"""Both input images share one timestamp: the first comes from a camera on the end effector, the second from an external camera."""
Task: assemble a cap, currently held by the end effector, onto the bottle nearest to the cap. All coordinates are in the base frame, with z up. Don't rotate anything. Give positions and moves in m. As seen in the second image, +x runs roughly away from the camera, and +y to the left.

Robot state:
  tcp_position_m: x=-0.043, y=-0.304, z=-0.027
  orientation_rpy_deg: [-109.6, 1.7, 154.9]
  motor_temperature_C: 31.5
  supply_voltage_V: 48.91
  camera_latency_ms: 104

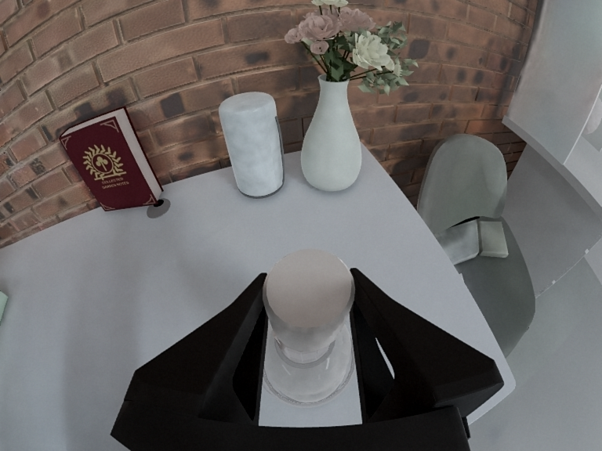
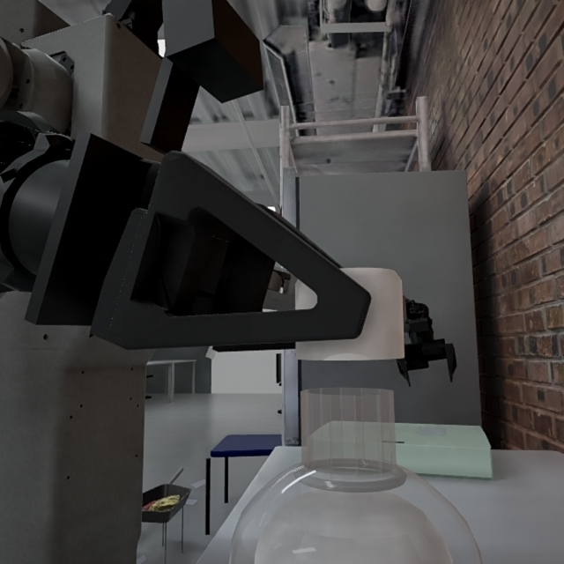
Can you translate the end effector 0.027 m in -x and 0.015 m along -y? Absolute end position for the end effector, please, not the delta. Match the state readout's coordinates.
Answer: x=-0.070, y=-0.319, z=-0.027

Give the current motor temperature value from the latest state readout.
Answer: 31.5 C
